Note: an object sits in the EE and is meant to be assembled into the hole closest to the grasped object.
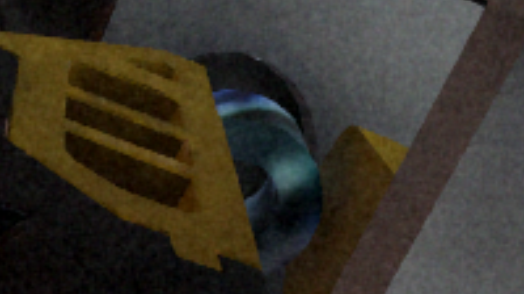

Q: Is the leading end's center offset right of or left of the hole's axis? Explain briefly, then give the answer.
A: Leading end at (229, 164), hole at (224, 145)
Gap along the axis ≈ 17.9 mm
Pushed straight in, it lands at (207, 148)
Its miss has a component of 17.2 px left
Scale that way ≈ 8.03 px/mm
Offset = 17.2 / 8.03 = 2.1 mm
Answer: Left
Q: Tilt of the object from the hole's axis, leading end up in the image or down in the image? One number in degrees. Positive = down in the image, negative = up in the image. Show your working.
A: Leading end at (229, 164)
10 mm back along its center line: (235, 192)
If it were straight, that would be at (243, 175)
The difference has a component of 16.4 px down in the image
At about 9.32 px/mm, that's 16.4 / 9.32 = 1.8 mm
Its back end leans asin(1.8 / 10) = 10° that way, so its leading end points up in the image
Answer: -10
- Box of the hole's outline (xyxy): [131, 51, 316, 237]
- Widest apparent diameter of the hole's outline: 188 px
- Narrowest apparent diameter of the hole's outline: 182 px
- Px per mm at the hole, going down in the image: 8.1
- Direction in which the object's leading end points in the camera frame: [-0.06, -0.31, 0.95]
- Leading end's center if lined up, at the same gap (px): (248, 162)
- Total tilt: 11°
